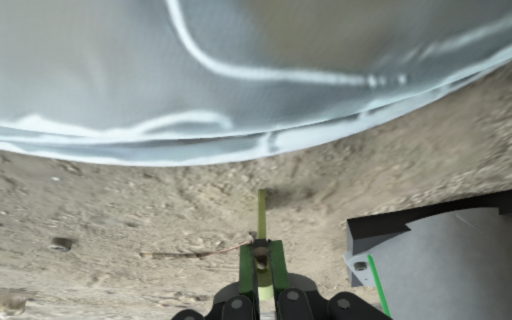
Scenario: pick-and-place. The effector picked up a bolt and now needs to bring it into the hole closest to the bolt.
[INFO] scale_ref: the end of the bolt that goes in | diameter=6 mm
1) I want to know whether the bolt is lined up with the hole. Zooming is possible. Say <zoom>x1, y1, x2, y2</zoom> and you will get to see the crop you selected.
<zoom>220, 220, 320, 320</zoom>
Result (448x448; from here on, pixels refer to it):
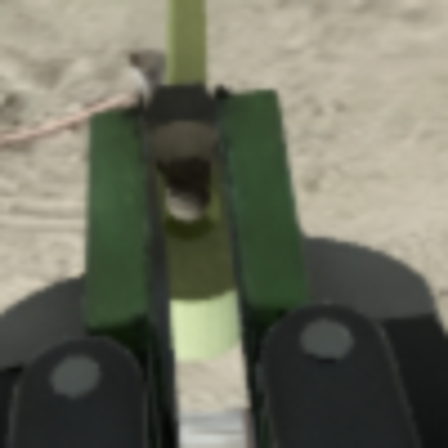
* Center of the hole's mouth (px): (188, 208)
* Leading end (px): (188, 200)
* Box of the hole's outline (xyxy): [156, 176, 219, 240]
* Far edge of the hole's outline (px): (186, 176)
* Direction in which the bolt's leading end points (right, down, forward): [0.05, 0.67, 0.74]
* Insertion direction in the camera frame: [0.03, 0.61, 0.79]
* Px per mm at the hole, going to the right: 7.3
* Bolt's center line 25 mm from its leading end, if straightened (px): (185, 136)
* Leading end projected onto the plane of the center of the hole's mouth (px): (188, 205)
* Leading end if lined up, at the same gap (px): (187, 203)
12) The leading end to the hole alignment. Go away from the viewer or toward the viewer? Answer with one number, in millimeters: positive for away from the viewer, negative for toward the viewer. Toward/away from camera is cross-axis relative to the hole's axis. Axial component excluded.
-0.4
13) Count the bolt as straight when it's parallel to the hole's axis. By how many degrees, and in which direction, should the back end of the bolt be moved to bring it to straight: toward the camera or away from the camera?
5°, toward the camera
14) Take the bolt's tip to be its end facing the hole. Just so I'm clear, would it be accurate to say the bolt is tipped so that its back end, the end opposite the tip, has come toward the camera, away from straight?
No
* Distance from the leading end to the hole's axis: 0.4 mm
